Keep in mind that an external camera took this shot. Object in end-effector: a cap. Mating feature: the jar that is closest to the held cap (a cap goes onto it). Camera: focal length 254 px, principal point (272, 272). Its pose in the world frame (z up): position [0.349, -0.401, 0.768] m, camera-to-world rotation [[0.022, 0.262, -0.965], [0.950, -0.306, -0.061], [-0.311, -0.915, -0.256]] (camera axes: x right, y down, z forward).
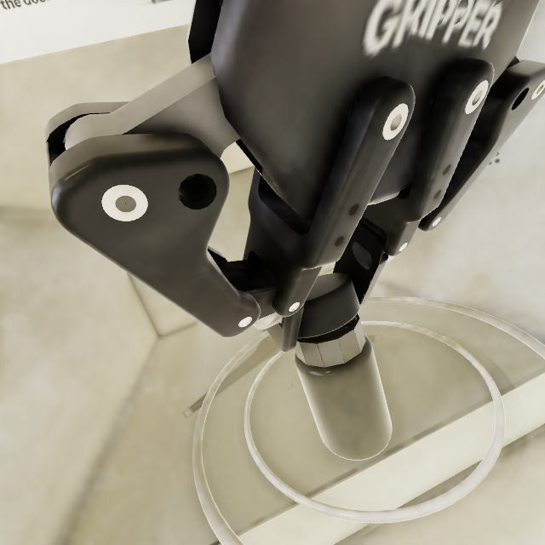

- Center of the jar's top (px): (323, 322)
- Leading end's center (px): (319, 317)
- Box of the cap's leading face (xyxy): [281, 299, 360, 339]
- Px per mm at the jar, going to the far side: 0.9
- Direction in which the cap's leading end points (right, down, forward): [0.36, 0.92, 0.15]
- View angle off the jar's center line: 61°
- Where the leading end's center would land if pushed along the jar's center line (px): (320, 321)
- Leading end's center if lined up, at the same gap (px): (321, 318)
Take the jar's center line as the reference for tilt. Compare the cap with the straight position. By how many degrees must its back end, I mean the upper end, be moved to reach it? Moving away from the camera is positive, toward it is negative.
-6°
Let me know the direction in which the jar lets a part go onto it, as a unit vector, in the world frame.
[0.00, 0.00, -1.00]
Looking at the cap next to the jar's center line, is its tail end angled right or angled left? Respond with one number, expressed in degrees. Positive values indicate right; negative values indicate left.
-3
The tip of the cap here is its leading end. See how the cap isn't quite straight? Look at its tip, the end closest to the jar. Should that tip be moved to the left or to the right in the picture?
Left
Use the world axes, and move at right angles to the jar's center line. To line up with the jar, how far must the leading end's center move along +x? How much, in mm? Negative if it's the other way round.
1
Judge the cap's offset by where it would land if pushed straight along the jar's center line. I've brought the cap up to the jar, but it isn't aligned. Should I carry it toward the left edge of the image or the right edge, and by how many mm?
The right edge, 1 mm
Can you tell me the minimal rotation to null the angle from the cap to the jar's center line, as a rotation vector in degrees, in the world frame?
[-3, 6, 0]
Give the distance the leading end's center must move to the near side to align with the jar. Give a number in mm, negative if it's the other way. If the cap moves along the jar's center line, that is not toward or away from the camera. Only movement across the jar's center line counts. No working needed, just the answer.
1
